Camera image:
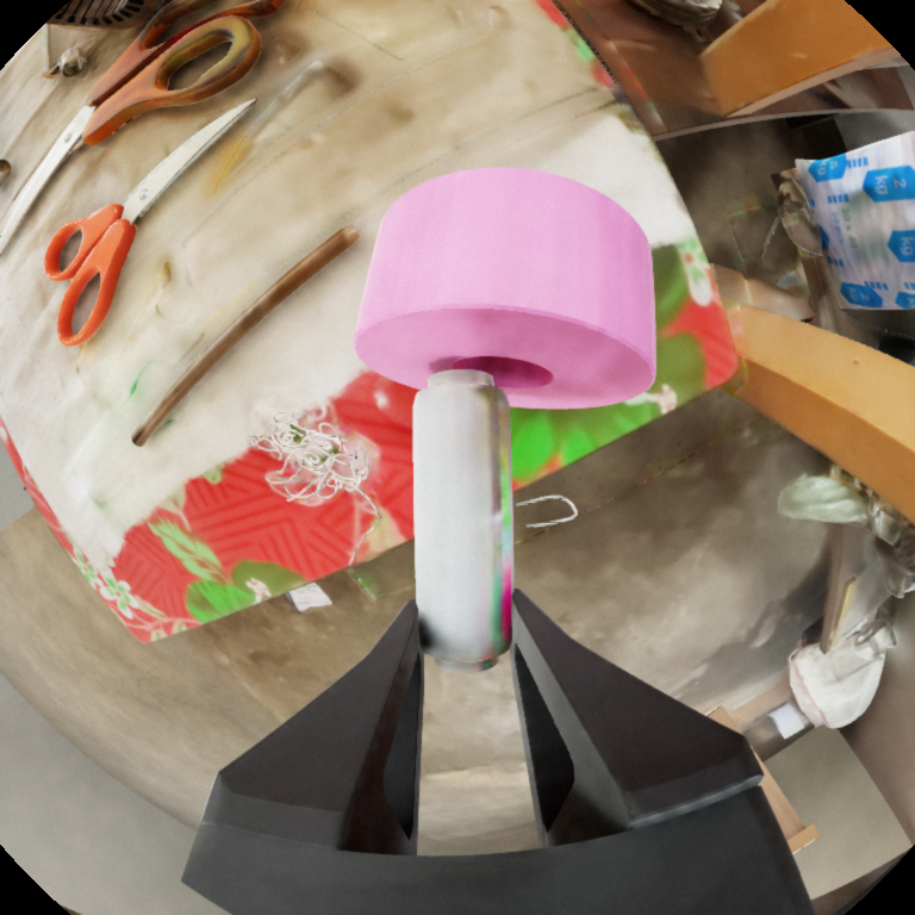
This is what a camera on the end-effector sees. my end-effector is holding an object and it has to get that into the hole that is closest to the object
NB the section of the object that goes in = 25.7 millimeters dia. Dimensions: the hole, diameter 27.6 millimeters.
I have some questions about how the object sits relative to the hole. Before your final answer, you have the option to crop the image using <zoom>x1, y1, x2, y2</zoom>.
<zoom>170, 250, 710, 790</zoom>
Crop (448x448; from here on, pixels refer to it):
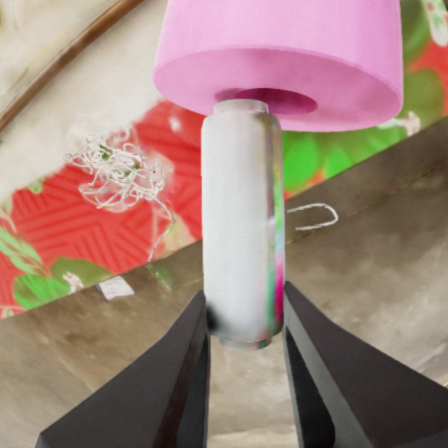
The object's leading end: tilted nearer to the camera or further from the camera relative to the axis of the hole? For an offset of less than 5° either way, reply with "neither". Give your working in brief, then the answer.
Leading end at [241, 107]
50 mm back along its center line: [244, 262]
If it were straight, that would be at [221, 260]
The difference has a component of 0.3 px nearer to the camera
At about 0.56 px/mm, that's 0.3 / 0.56 = 0.5 mm
Its rear end leans asin(0.5 / 50) = 1° that way, so its leading end points further from the camera
=> neither
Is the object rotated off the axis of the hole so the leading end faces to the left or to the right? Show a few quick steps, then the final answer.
Leading end at [241, 107]
50 mm back along its center line: [244, 262]
If it were straight, that would be at [221, 260]
The difference has a component of 23.1 px to the right
At about 3.16 px/mm, that's 23.1 / 3.16 = 7.3 mm
Its rear end leans asin(7.3 / 50) = 8° that way, so its leading end points to the left
=> Left
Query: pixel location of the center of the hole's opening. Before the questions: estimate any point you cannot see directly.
[275, 102]
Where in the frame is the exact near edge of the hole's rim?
[279, 89]
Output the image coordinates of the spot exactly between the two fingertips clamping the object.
[244, 300]
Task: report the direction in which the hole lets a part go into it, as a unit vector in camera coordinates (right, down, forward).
[0.13, -0.99, 0.08]
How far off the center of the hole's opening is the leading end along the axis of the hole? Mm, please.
2.8 mm
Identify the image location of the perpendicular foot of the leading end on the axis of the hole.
[274, 110]
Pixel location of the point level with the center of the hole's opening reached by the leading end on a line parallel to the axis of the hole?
[242, 99]
